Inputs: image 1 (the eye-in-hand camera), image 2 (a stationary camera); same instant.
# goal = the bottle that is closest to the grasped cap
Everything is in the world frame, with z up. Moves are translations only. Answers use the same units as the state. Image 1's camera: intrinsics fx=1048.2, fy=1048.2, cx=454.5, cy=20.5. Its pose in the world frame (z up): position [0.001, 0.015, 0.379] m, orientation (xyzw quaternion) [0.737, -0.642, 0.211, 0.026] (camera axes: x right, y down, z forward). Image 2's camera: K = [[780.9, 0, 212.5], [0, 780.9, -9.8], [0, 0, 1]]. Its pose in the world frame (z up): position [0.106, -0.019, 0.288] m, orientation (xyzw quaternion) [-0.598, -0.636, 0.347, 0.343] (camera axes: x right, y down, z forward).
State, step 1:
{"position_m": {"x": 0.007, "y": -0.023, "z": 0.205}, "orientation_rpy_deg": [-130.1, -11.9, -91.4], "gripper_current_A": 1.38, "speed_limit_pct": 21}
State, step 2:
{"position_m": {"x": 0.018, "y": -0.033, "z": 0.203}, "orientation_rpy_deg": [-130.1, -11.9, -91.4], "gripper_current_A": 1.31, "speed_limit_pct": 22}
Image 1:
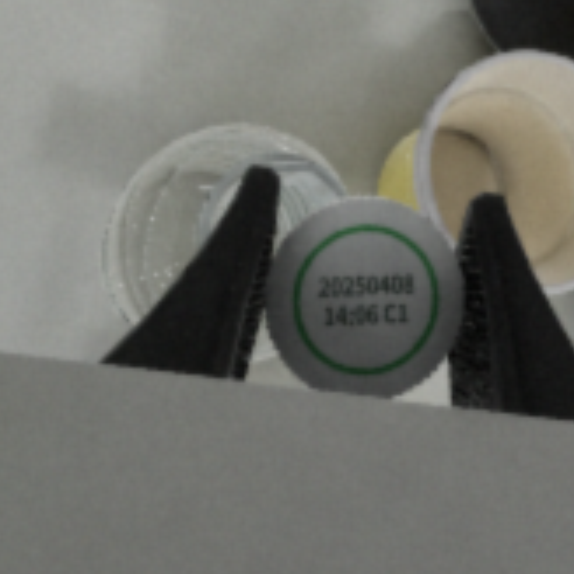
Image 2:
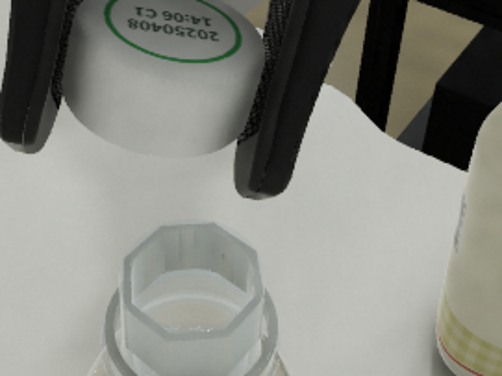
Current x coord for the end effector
0.018
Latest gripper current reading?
1.31 A
